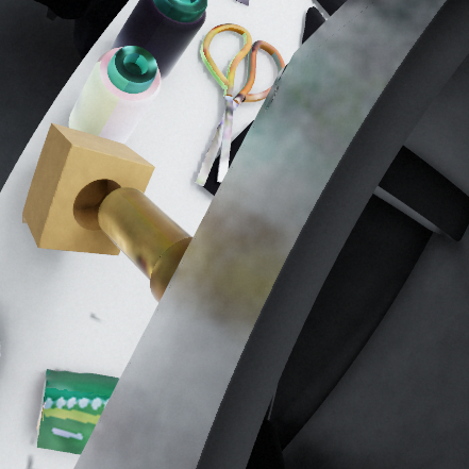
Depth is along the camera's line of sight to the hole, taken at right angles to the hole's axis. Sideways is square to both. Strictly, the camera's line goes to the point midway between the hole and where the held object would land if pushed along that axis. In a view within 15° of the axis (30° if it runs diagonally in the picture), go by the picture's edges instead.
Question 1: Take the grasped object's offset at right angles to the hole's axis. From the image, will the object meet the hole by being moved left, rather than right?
Yes
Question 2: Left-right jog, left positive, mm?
7.7 mm
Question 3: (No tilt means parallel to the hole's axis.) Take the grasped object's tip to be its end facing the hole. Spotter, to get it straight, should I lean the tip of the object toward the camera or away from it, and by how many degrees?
Toward the camera, 5°
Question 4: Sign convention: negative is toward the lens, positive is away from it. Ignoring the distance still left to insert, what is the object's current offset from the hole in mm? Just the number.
8.3
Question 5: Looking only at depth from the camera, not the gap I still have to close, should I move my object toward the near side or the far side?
Toward the near side.
